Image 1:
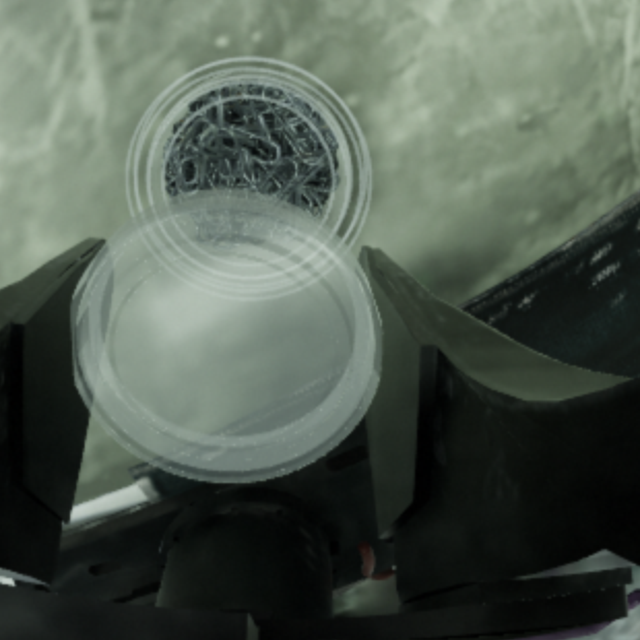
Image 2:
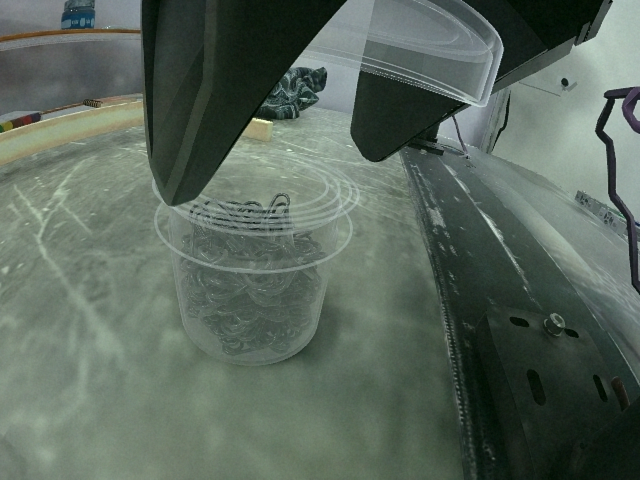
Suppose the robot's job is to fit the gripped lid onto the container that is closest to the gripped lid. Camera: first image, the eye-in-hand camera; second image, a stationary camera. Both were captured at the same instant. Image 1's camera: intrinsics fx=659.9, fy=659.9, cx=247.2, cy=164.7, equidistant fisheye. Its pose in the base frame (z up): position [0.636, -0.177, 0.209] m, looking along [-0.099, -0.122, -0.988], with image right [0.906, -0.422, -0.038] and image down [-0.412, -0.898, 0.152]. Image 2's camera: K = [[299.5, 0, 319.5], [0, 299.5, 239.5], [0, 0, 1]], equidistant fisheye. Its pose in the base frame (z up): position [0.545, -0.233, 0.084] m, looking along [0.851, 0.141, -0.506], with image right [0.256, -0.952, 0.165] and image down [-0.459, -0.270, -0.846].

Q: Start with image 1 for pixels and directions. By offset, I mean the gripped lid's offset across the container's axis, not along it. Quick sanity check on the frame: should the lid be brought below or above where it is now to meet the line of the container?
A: Above
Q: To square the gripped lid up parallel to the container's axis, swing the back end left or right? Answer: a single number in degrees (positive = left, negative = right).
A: 0.0
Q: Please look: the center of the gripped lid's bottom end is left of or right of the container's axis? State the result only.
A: Left
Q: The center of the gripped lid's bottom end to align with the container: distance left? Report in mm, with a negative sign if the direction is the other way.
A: -2.9
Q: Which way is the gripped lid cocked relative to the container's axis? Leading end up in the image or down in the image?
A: Up
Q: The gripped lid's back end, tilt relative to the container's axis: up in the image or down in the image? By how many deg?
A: Down, 3.6 deg
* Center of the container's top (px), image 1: (247, 183)
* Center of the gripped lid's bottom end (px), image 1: (226, 331)
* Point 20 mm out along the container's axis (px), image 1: (244, 200)
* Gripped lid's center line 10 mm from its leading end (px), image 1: (222, 356)
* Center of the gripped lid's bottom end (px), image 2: (338, 62)
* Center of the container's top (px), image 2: (257, 174)
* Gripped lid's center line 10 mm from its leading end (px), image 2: (349, 17)
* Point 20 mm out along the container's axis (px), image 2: (264, 104)
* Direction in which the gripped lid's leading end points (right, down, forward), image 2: [-0.21, 0.82, 0.54]
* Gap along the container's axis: 32.9 mm
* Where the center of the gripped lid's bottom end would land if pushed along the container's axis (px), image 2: (312, 208)
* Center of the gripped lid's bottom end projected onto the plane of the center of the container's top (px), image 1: (235, 279)
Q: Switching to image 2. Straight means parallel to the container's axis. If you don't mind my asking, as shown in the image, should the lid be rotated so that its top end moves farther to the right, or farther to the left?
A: Its top end should move 2.5° farther to the left.
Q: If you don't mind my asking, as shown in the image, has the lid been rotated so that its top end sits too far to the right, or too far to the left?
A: Its top end sits 2.5° too far to the right.
